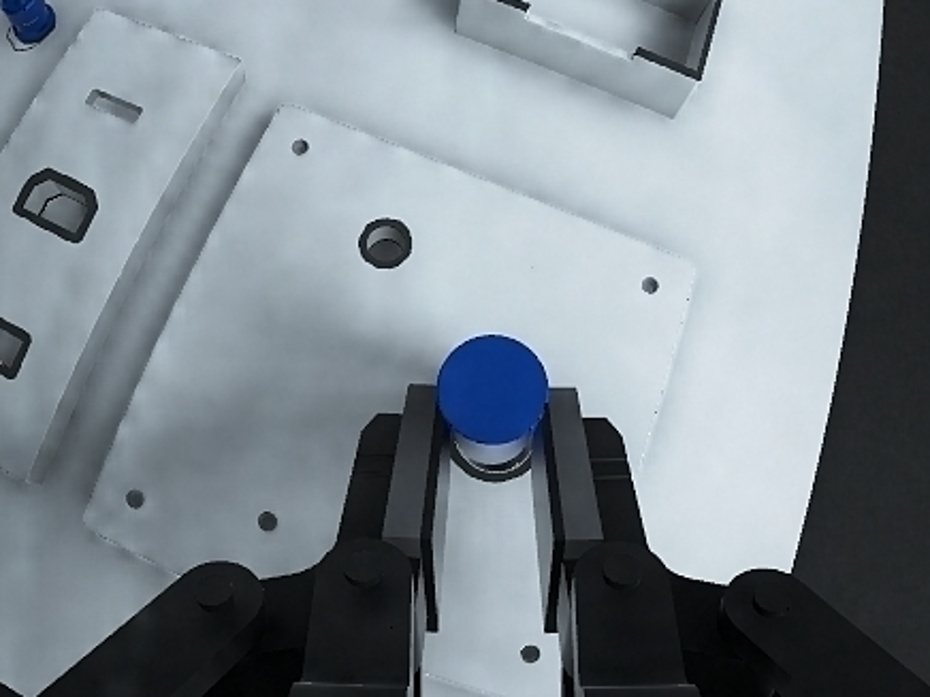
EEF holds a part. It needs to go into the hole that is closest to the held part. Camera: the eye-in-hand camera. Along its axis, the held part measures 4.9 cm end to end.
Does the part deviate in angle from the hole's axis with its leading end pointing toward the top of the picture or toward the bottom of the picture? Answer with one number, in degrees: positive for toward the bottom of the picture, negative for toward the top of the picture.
-1

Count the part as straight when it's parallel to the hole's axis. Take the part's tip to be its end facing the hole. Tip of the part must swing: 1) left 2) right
1

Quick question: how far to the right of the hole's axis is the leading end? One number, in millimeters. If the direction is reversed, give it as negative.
-2
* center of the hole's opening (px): (495, 433)
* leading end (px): (491, 425)
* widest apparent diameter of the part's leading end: 78 px
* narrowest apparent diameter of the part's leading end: 76 px
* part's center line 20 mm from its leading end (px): (491, 413)

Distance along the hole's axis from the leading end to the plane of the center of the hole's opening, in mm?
Can't tell exactly when looking along the axis: roughly 2 to 19 mm. A look from the side would help.
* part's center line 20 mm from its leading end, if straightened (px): (504, 411)
